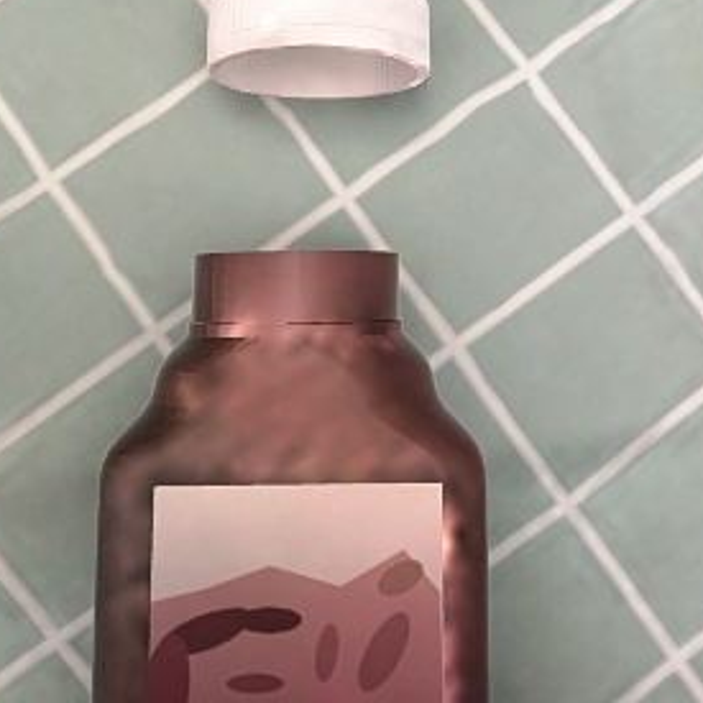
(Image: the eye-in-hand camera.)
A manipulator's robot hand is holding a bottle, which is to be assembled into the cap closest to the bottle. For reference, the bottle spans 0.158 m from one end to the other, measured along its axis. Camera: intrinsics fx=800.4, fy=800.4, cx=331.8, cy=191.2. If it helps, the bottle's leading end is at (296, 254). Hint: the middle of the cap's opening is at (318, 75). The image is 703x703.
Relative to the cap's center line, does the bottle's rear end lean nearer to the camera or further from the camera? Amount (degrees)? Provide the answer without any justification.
nearer, 1 deg
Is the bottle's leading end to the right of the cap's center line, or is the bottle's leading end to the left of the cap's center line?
left
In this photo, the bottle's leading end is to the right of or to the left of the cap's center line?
left
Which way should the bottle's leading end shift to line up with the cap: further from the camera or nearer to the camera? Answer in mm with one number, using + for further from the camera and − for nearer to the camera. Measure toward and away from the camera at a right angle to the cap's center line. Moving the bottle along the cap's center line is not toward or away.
2.4
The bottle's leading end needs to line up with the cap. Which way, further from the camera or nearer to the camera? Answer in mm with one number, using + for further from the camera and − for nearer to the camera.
2.4
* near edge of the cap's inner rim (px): (320, 48)
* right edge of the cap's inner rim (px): (418, 77)
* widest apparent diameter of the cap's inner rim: 200 px
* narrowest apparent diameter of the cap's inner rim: 48 px
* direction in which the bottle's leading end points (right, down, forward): [-0.01, -0.99, 0.12]
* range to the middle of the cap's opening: 14.9 cm
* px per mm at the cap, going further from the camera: 1.3
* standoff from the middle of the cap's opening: 32.9 mm
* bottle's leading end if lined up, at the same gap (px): (317, 254)
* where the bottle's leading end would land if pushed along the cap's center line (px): (298, 72)
